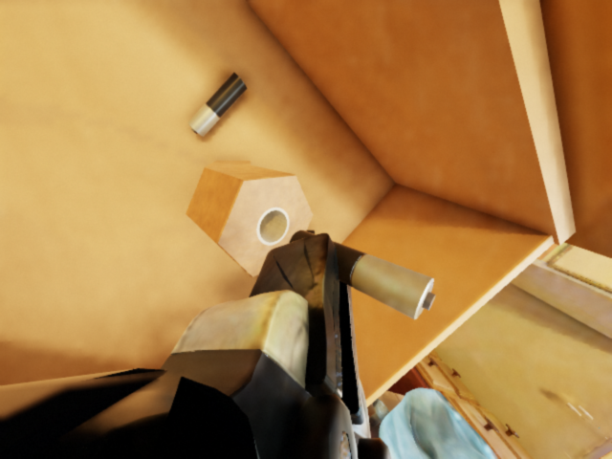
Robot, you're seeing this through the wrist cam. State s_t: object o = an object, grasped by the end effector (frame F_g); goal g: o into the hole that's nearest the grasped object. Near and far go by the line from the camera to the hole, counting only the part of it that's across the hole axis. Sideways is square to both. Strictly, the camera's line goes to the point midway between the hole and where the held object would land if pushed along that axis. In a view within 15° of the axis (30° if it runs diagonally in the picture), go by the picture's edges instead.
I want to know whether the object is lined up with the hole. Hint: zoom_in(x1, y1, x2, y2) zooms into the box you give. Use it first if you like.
zoom_in(200, 160, 420, 380)
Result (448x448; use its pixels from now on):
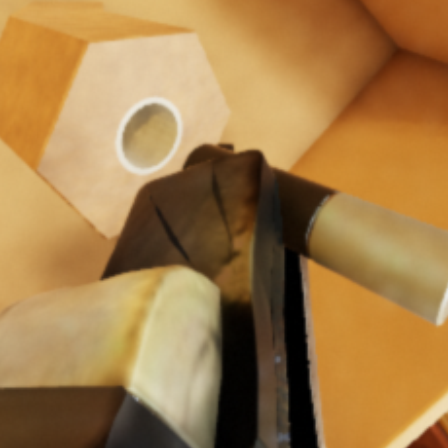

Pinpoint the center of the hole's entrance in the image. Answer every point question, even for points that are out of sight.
(151, 136)

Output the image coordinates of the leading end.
(200, 170)

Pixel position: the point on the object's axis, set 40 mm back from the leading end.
(434, 275)

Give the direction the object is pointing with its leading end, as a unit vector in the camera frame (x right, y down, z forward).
[-0.71, -0.26, 0.66]

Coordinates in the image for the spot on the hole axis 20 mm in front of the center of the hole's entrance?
(208, 167)

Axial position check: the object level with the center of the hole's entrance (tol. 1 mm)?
No

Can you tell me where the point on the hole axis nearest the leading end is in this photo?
(220, 174)

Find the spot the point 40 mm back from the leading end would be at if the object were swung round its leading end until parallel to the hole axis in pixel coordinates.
(426, 295)

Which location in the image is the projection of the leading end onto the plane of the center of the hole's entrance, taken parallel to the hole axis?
(130, 131)

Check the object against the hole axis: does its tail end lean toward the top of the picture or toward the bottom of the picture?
Up

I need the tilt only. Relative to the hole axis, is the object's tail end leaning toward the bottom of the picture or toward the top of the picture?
Up

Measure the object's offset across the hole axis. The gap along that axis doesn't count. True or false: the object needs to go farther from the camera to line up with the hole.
True
